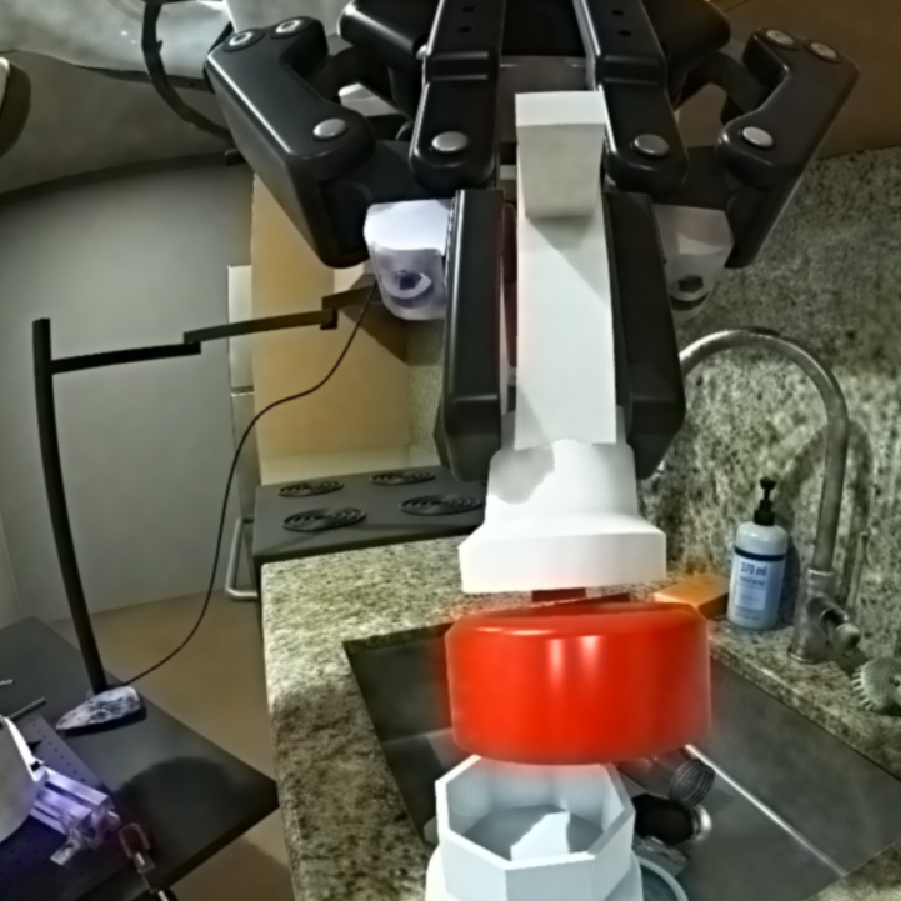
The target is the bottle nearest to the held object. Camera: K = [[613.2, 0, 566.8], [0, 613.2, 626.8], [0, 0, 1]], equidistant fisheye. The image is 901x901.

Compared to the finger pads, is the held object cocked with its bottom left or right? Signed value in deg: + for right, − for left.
1

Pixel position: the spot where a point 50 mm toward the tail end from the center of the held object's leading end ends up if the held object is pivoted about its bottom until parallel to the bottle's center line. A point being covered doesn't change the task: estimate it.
(595, 310)

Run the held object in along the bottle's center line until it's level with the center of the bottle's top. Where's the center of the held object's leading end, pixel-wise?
(579, 785)

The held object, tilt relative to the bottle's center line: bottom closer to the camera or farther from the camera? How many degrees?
closer, 19°

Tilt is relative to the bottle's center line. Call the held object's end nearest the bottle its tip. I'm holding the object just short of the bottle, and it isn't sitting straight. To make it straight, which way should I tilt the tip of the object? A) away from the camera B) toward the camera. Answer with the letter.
A

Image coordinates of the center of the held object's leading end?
(581, 726)

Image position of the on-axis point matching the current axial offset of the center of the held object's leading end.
(531, 736)

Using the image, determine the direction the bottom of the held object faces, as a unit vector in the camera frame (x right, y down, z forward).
[0.05, 1.00, 0.08]

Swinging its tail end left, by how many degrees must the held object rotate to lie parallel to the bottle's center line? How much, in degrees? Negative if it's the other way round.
-4

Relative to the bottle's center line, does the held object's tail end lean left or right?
left

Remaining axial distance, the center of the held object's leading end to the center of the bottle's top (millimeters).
9.9 mm

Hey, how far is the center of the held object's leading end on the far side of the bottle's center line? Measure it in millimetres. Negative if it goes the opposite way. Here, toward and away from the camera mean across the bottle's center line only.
2.6

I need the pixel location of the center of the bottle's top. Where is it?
(532, 797)
